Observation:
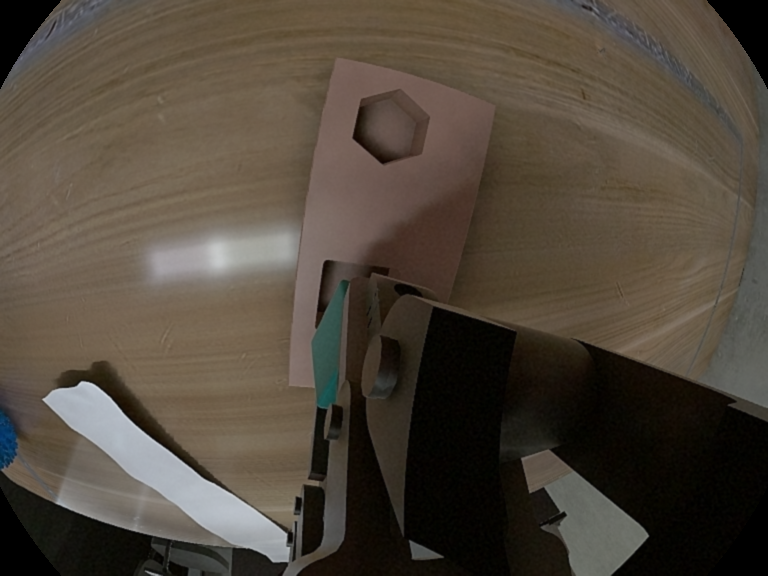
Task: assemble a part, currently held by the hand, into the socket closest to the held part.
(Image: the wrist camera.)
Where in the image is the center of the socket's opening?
[357, 300]
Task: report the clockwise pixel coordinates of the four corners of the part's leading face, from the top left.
[340, 276], [419, 300], [381, 357], [309, 342]
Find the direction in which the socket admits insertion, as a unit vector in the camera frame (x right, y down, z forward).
[-0.21, -0.38, 0.90]
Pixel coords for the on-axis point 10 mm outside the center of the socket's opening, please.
[360, 312]
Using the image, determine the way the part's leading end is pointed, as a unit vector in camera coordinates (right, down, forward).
[-0.24, -0.55, 0.80]
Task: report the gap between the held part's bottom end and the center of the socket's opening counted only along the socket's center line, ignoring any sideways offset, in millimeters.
16
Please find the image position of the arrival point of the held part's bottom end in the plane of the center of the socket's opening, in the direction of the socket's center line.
[357, 300]
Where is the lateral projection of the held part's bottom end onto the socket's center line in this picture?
[363, 321]
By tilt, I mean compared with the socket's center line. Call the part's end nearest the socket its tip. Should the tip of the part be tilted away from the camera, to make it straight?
Yes
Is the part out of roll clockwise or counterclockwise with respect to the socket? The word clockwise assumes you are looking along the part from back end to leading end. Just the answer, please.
clockwise
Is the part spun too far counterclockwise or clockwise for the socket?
Clockwise
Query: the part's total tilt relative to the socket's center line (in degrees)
12
